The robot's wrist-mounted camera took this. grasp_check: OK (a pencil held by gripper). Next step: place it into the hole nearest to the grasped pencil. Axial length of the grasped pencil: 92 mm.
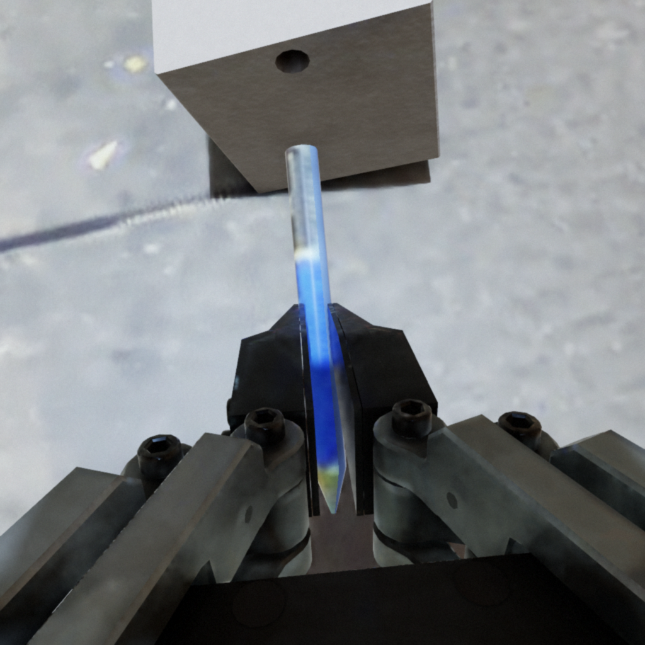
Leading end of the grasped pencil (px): (301, 151)
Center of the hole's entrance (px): (292, 61)
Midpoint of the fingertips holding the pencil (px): (315, 311)
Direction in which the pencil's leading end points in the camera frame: [-0.09, -0.99, 0.07]
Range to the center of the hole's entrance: 15.7 cm
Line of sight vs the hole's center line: 52°
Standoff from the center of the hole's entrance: 24.8 mm
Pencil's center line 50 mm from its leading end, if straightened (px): (319, 341)
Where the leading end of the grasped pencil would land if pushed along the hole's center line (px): (293, 66)

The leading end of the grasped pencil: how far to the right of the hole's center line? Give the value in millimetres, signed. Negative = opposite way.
0.0

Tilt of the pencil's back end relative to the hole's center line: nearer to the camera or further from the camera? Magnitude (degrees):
Further, 8°

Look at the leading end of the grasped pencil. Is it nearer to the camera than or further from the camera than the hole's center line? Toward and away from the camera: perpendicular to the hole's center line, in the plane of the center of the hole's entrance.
Further
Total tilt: 8°
